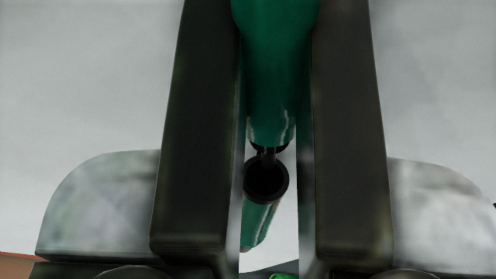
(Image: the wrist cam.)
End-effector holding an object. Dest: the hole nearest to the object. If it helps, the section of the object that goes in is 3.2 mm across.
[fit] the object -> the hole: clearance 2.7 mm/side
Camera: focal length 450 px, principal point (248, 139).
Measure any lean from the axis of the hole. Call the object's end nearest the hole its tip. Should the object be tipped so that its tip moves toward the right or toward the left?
Its tip should move toward the left.

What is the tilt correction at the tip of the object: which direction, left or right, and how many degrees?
Left, 5°

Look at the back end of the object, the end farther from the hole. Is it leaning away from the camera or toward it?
Toward it

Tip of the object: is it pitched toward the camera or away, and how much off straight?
Away, 7°

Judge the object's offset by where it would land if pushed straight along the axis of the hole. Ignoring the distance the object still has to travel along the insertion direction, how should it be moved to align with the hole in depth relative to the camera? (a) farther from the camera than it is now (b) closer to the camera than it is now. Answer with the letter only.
b

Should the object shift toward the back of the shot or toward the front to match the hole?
Toward the front
